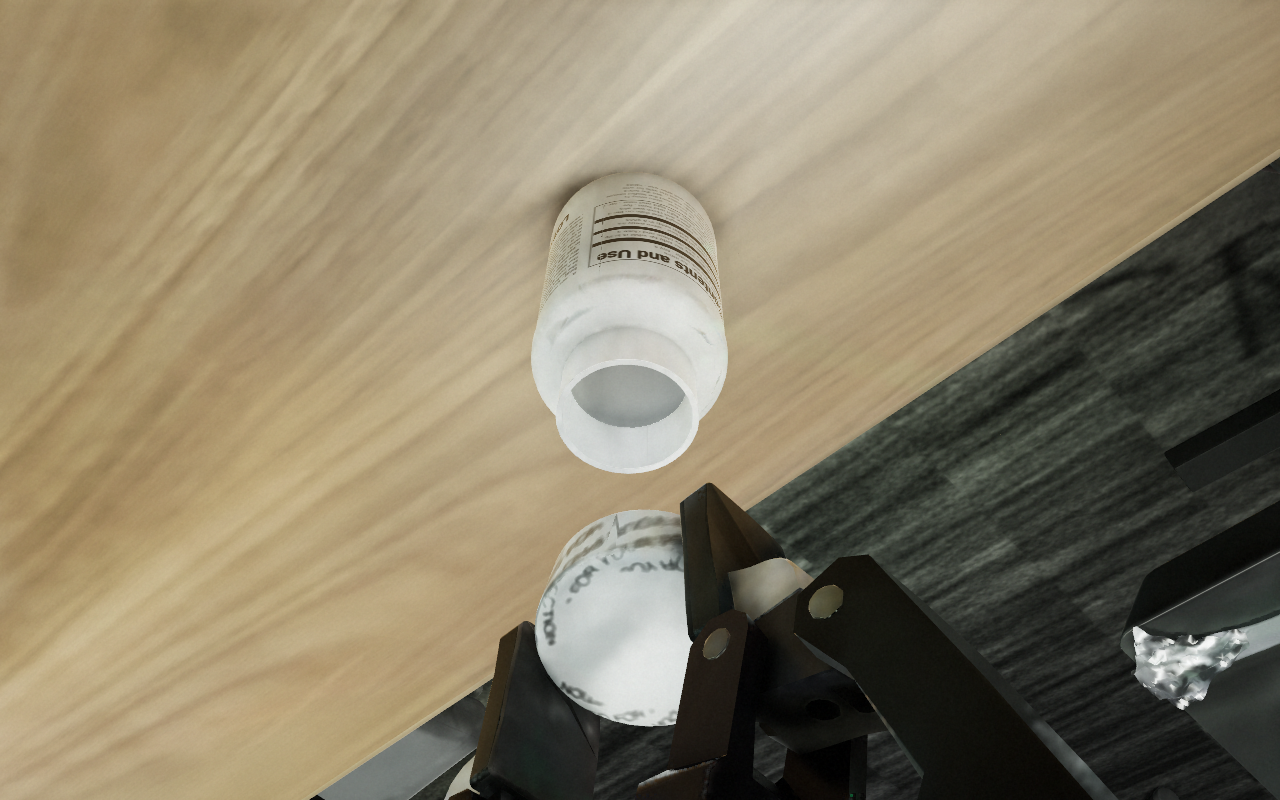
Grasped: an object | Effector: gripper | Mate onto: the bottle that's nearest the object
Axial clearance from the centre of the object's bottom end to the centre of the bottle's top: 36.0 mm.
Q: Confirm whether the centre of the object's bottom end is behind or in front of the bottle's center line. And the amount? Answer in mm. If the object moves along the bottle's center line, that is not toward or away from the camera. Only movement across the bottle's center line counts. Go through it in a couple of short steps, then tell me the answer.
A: Leading end at x=651, y=591, bottle at x=627, y=419
Gap along the axis ≈ 36.0 mm
Pushed straight on, it lands at x=651, y=472
Its miss has a component of 53.3 px away from the viewer
Scale that way ≈ 3.53 px/mm
Offset = 53.3 / 3.53 = 15.1 mm
Final answer: 15.1 mm behind

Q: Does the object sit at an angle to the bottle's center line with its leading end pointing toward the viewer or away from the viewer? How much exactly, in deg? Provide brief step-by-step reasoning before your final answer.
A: Leading end at x=651, y=591
10 mm back along its center line: x=645, y=622
If it were straight, that would be at x=651, y=631
The difference has a component of 7.5 px toward the viewer
At about 3.59 px/mm, that's 7.5 / 3.59 = 2.1 mm
Its back end leans asin(2.1 / 10) = 12° that way, so its leading end points away from the viewer
Final answer: 12 deg away

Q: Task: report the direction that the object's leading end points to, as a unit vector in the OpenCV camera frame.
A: [0.11, -0.40, 0.91]
